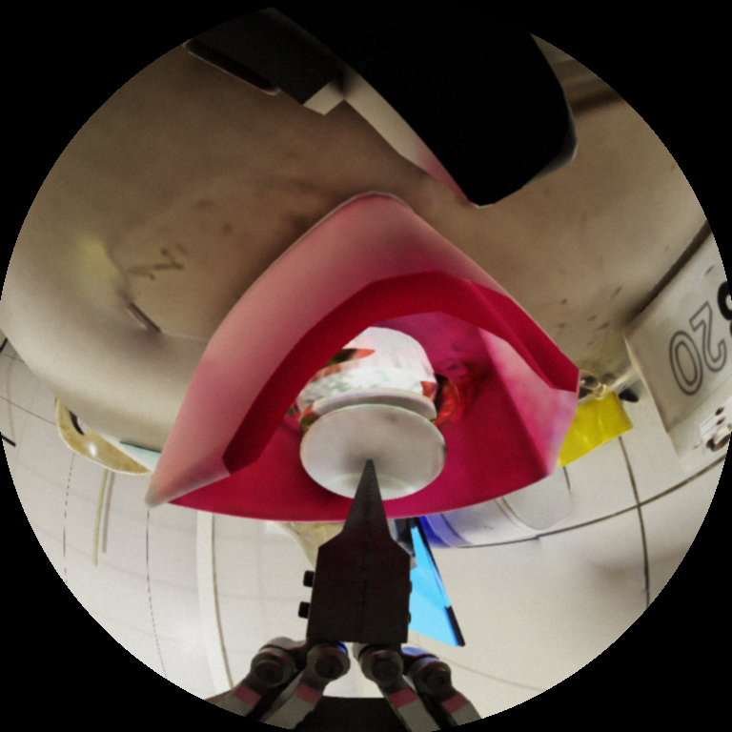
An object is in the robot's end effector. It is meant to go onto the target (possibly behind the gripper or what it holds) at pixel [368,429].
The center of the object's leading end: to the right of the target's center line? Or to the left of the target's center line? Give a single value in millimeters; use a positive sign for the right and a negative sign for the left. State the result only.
0.5

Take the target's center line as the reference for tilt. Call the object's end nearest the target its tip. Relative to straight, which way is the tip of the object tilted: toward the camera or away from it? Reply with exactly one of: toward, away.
away

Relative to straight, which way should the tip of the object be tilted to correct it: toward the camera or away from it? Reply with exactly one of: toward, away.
toward

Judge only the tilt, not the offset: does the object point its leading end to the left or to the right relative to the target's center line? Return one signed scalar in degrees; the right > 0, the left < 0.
6

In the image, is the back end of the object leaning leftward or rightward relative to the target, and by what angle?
Leftward, 6°

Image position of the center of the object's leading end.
[373, 459]

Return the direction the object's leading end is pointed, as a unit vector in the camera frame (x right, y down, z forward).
[0.04, -0.50, 0.87]

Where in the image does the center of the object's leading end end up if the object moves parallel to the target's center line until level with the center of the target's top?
[370, 429]
